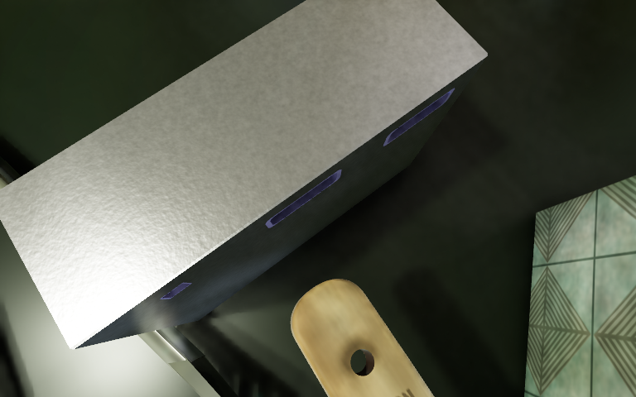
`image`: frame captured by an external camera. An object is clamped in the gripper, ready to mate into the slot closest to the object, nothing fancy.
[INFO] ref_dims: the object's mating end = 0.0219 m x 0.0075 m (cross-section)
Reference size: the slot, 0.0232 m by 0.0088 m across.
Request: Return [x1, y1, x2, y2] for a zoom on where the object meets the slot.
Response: [140, 97, 440, 397]
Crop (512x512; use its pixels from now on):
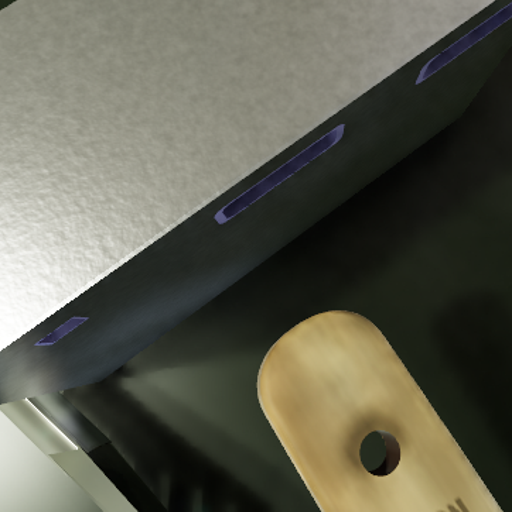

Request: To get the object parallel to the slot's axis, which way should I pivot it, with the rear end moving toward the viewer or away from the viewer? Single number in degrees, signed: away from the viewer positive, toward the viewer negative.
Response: -1

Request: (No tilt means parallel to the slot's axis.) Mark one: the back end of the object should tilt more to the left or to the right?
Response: right

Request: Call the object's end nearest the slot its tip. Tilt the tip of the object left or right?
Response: Left

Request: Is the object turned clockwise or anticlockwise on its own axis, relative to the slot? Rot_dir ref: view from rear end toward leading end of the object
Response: Clockwise

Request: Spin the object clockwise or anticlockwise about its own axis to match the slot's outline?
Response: Anticlockwise

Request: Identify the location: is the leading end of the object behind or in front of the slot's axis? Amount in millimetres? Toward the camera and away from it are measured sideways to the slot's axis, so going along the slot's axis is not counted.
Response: In front, 1.2 mm

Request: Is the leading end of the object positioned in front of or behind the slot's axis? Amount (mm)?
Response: In front, 1.2 mm
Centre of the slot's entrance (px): [281, 174]
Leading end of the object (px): [294, 326]
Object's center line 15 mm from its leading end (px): [348, 411]
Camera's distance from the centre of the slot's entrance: 10.6 cm
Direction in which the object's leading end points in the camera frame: [-0.55, -0.81, 0.19]
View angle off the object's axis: 90°
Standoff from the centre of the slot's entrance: 21.3 mm
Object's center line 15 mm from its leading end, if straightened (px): [352, 408]
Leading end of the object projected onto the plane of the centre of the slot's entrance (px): [217, 219]
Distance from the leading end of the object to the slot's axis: 13.0 mm
